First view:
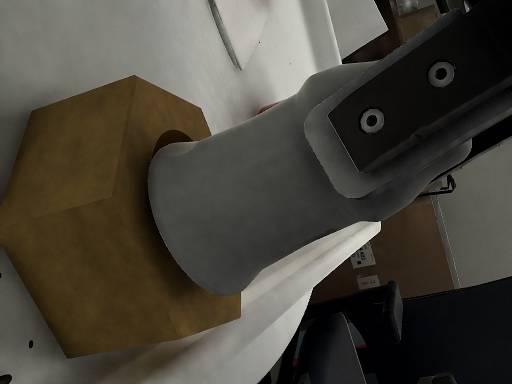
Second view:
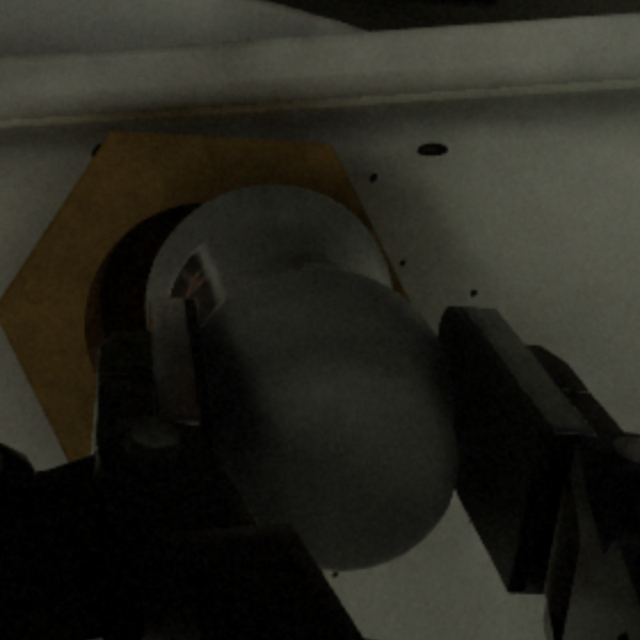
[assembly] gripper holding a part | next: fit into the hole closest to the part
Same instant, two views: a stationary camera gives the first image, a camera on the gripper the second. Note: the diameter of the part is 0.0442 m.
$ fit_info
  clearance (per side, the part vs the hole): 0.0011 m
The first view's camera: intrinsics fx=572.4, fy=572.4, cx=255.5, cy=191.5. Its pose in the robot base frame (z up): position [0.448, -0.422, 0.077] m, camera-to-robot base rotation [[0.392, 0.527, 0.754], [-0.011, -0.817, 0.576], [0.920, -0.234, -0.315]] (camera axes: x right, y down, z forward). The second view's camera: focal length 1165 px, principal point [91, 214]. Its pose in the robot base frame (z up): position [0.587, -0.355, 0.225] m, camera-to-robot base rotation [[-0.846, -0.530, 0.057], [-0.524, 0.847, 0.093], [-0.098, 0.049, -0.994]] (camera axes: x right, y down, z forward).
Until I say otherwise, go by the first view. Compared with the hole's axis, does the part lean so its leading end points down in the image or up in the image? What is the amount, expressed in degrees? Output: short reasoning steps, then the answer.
Leading end at [201, 220]
30 mm back along its center line: [295, 173]
If it were straight, that would be at [305, 194]
The difference has a component of 22.5 px up in the image
At about 3.93 px/mm, that's 22.5 / 3.93 = 5.7 mm
Its tail end leans asin(5.7 / 30) = 11° that way, so its leading end points down in the image
Final answer: down, 11 degrees
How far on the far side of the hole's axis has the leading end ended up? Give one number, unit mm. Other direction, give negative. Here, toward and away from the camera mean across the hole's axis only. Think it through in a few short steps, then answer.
Leading end at [201, 220], hole at [193, 206]
Gap along the axis ≈ 6.3 mm
Pushed straight in, it lands at [180, 225]
Its miss has a component of 16.9 px toward the camera
Scale that way ≈ 1.52 px/mm
Offset = 16.9 / 1.52 = 11.1 mm
Final answer: -11.1
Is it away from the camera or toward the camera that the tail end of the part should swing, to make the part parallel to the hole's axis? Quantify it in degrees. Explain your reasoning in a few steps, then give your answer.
If it were straight, the part would be seen about 66° from end-on
It's seen about 62° from end-on
Its tail end leans 66 - 62 = 4° toward the camera, so its leading end points away from the camera
Final answer: away, 4 degrees
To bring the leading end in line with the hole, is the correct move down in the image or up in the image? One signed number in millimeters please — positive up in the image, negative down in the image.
4.4
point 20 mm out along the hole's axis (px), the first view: [255, 190]
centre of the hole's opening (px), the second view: [207, 326]
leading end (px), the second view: [267, 302]
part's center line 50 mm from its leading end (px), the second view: [318, 412]
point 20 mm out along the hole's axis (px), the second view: [207, 343]
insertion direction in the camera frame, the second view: [0.10, -0.05, 0.99]
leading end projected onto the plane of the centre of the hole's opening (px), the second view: [265, 298]
